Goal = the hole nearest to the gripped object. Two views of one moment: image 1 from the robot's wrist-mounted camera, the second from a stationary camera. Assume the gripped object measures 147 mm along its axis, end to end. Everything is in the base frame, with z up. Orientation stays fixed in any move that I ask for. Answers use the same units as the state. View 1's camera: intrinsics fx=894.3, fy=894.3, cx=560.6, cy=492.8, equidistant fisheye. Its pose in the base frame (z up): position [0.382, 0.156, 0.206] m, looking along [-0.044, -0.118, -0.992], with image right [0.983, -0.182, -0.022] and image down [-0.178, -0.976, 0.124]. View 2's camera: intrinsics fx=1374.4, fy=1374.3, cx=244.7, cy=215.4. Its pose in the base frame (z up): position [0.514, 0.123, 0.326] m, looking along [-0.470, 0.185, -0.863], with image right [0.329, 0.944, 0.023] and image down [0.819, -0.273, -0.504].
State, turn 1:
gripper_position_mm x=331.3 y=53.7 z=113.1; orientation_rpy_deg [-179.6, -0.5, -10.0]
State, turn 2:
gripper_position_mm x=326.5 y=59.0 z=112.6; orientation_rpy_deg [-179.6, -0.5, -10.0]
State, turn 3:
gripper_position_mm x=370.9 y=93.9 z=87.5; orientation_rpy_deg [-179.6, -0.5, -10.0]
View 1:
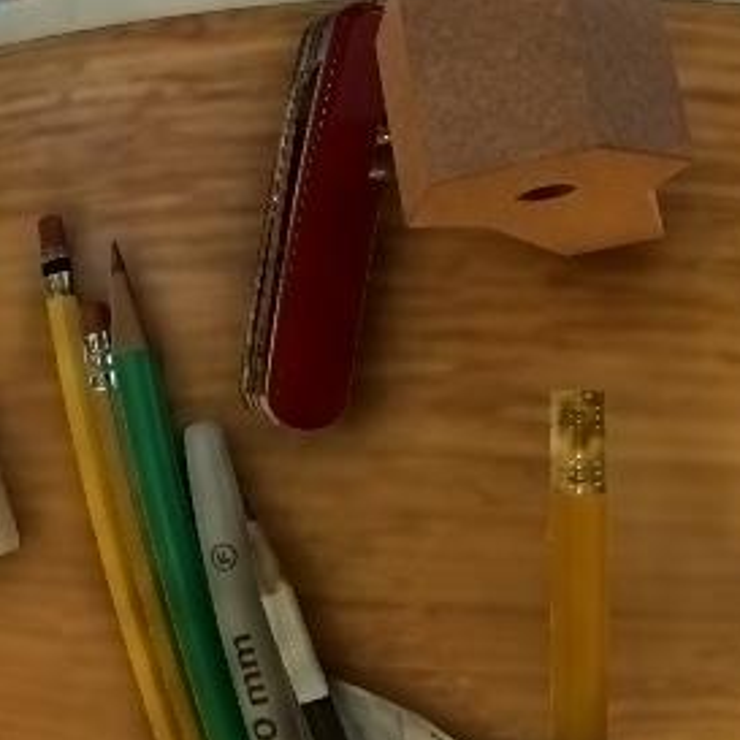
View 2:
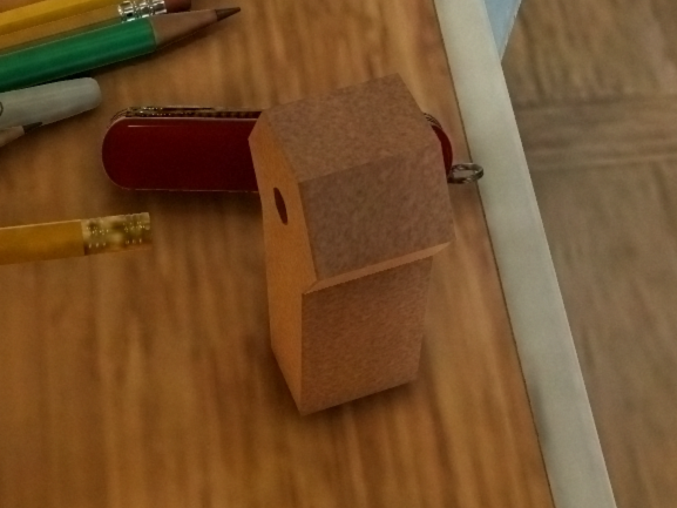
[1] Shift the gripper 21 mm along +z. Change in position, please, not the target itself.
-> x=0.0 y=0.0 z=21.0
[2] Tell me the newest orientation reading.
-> [-179.6, -0.5, -10.0]
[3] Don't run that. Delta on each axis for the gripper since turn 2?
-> x=44.4 y=34.9 z=-25.1
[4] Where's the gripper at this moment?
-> x=370.9 y=93.9 z=87.5
